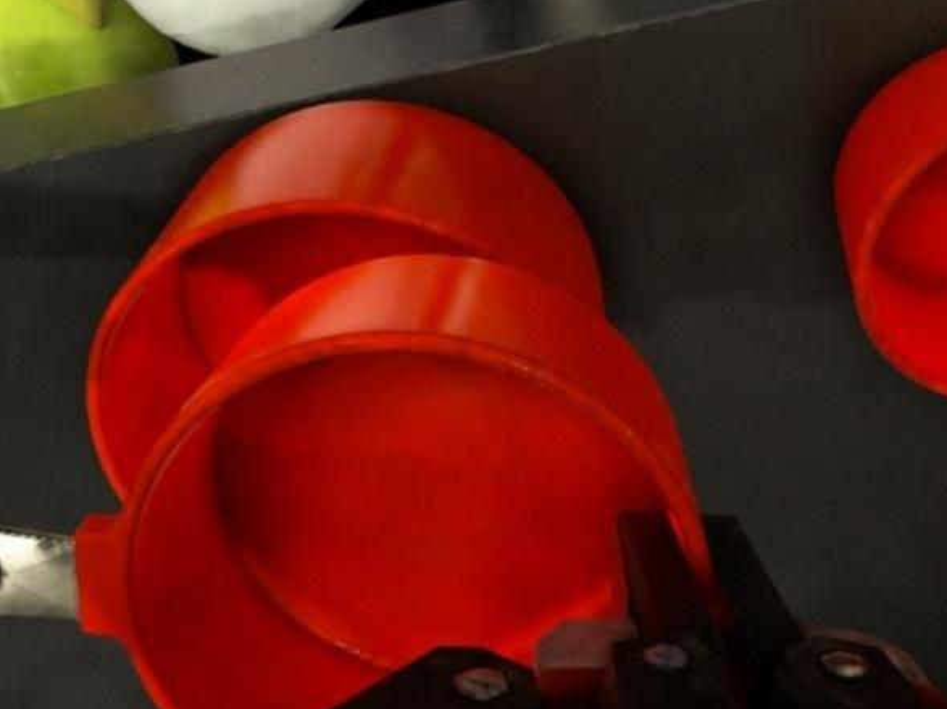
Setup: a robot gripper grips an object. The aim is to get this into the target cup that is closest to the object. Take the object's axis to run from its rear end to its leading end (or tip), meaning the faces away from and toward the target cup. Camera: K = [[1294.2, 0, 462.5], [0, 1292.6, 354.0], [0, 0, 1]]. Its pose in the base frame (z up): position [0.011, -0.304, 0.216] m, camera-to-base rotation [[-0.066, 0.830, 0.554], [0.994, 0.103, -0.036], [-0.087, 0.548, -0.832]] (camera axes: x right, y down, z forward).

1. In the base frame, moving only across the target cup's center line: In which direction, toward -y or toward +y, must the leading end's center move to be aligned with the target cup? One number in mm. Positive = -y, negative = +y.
17.0
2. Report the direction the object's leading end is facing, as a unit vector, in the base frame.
[0.18, 0.02, -0.98]
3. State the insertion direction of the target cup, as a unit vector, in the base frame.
[0.00, 0.00, -1.00]
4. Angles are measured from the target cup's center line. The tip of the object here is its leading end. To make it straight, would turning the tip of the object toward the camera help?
Yes
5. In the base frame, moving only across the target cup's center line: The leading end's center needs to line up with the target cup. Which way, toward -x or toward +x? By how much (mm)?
12.6 mm +x
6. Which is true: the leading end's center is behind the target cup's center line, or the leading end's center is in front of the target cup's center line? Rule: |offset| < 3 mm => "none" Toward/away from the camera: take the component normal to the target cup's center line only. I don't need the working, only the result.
in front
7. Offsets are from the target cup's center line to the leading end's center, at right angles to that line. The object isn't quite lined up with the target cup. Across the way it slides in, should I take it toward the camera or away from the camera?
away
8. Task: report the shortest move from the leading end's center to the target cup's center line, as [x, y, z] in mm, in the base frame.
[12.6, -17.0, 0.0]
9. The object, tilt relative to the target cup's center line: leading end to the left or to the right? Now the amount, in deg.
3° right
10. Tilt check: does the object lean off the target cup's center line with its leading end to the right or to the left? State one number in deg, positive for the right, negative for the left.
3
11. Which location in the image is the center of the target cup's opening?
(347, 441)
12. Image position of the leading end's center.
(439, 480)
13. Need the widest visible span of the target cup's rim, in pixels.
506
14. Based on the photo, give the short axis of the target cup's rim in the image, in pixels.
397
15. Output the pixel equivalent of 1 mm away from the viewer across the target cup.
4.7
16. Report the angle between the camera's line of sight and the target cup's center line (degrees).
39
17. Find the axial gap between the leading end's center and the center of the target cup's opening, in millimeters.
23.1
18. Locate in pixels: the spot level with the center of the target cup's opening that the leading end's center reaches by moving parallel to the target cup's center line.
(454, 390)
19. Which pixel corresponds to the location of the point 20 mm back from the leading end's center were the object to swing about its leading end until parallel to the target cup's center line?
(424, 575)
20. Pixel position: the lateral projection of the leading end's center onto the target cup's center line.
(323, 533)
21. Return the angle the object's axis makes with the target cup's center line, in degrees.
11
